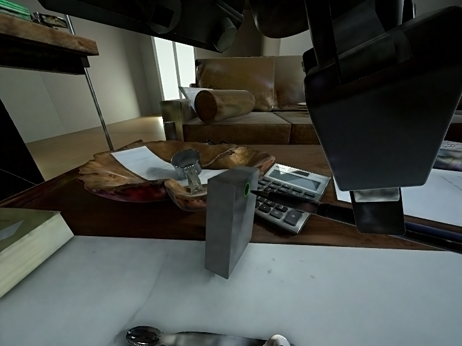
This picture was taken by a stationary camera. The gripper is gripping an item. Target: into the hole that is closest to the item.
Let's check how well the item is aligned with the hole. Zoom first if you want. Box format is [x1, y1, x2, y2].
[200, 130, 300, 230]
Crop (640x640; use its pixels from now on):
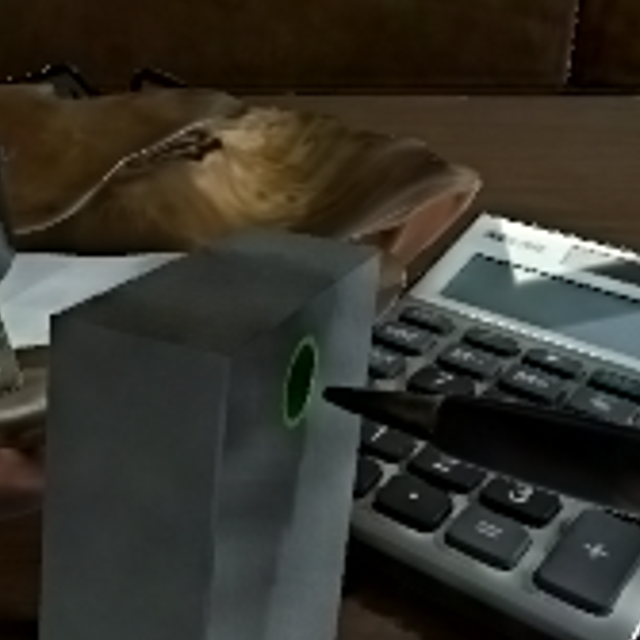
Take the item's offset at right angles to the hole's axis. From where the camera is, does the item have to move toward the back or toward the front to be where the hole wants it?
front
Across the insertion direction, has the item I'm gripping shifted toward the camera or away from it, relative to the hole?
It has shifted away from the camera.
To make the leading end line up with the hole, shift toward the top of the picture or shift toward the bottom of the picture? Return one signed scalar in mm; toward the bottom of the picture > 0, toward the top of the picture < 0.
-0.7
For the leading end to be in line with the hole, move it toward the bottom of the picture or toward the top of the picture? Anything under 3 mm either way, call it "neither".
neither
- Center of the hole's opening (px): (300, 381)
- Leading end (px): (323, 392)
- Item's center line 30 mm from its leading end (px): (544, 448)
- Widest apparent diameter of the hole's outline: 78 px
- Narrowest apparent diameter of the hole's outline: 23 px
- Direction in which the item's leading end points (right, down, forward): [-0.86, -0.18, 0.48]
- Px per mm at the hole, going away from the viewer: 2.2
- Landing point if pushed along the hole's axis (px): (309, 389)
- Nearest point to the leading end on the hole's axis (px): (315, 384)
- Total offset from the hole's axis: 4.9 mm
